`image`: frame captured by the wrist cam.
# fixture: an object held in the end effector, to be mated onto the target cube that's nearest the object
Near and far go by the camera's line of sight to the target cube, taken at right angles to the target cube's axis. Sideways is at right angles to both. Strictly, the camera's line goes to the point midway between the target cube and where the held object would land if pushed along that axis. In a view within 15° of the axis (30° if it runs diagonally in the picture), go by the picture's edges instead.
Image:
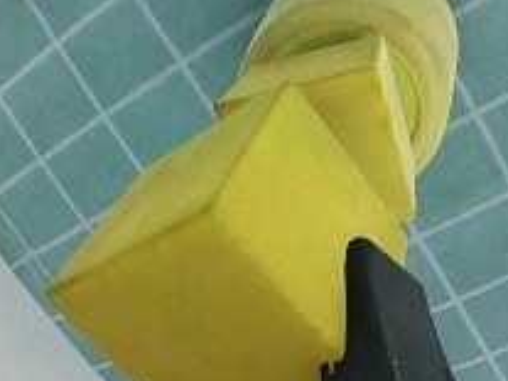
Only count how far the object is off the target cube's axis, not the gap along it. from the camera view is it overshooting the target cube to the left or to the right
to the left
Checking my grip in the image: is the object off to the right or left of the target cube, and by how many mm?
Left, 4.7 mm
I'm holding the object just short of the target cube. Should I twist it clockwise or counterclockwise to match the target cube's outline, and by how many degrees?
Clockwise, 18 degrees.
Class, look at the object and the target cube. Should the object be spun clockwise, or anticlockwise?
clockwise
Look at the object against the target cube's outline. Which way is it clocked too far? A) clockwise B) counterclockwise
B
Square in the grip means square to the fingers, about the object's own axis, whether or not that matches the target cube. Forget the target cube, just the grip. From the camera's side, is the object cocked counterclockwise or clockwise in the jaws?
counterclockwise
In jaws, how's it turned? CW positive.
-2°
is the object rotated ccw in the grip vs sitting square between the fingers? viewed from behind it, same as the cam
yes
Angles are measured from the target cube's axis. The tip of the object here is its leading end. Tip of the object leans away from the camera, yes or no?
No
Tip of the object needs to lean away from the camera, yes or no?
Yes
